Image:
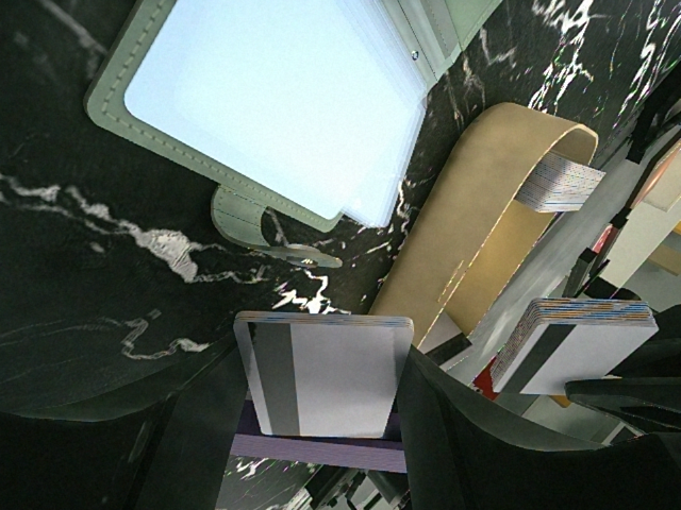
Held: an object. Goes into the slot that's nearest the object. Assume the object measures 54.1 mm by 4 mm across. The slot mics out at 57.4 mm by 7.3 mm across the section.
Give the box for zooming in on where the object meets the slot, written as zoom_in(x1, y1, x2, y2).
zoom_in(190, 180, 520, 510)
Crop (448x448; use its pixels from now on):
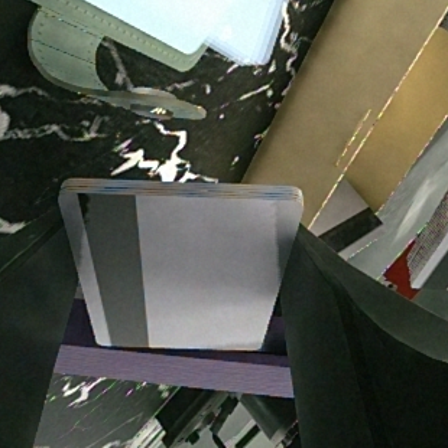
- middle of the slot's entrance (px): (217, 337)
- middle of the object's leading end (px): (179, 342)
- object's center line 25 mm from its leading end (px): (180, 309)
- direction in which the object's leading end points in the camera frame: [-0.04, 0.72, 0.69]
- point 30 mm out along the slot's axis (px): (215, 307)
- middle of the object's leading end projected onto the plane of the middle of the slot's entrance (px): (180, 345)
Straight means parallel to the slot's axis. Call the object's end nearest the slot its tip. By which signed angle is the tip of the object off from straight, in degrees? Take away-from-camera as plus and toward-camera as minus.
-4°
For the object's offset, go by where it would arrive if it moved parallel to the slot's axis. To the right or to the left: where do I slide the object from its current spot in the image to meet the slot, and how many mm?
To the right, 12.8 mm
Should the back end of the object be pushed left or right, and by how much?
Left, 6°
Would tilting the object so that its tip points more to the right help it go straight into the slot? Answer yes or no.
yes
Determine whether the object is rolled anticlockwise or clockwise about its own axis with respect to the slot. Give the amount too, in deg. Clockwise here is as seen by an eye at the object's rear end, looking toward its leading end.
5° anticlockwise
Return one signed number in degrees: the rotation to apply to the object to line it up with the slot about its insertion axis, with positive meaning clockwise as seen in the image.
5
